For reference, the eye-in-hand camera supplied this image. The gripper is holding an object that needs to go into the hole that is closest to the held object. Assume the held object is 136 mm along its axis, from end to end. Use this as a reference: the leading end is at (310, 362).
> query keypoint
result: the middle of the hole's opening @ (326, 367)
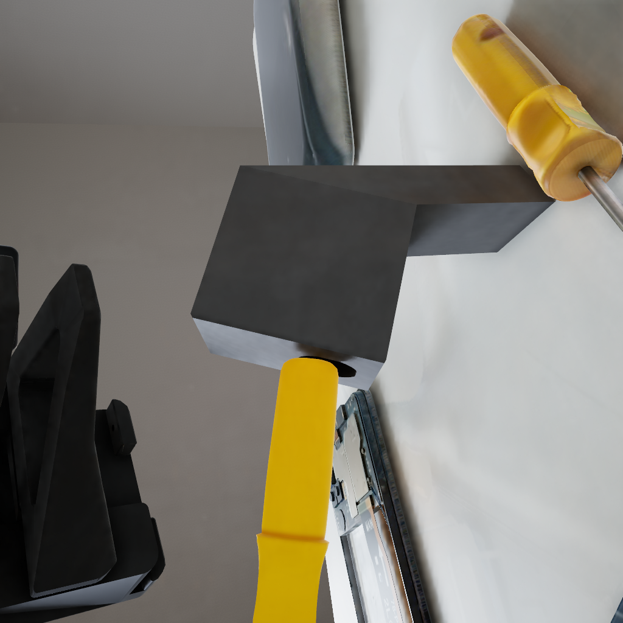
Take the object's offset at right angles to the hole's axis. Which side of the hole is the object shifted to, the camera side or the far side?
The camera side, 7.3 mm.

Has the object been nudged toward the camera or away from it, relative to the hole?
Toward it

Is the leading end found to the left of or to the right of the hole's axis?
Left

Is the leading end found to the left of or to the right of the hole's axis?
Left

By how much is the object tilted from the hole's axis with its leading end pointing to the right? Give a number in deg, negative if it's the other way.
-8

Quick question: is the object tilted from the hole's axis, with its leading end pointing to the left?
Yes
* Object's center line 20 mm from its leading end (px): (299, 472)
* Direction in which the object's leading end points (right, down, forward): [0.10, -0.94, 0.32]
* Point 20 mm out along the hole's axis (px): (303, 466)
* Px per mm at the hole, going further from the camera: 1.3
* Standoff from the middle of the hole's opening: 1.8 mm
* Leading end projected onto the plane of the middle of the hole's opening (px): (312, 353)
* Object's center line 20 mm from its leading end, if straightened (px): (284, 469)
